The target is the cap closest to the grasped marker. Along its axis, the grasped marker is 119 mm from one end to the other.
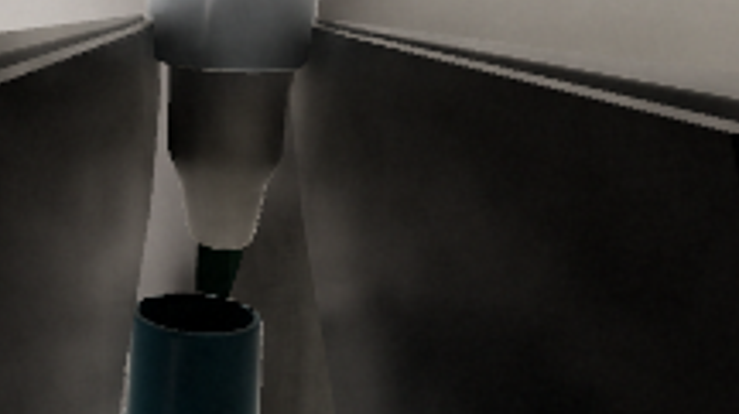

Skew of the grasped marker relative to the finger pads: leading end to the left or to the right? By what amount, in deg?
left, 1°
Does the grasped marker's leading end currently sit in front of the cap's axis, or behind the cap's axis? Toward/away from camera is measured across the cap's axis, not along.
in front
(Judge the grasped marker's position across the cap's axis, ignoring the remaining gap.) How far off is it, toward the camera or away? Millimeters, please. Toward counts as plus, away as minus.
+4 mm
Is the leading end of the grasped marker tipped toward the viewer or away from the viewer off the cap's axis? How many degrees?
away, 11°
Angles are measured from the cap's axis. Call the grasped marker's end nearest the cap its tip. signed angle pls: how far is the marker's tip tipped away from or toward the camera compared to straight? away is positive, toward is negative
+11°
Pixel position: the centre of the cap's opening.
x=195, y=311
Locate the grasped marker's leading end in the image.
x=216, y=288
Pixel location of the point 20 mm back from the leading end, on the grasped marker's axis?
x=224, y=93
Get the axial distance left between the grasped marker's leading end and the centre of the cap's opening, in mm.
4 mm
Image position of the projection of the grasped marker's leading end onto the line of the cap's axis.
x=197, y=277
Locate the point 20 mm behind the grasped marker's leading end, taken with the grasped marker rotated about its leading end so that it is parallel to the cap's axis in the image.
x=223, y=90
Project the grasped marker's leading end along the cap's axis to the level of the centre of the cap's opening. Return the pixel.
x=215, y=325
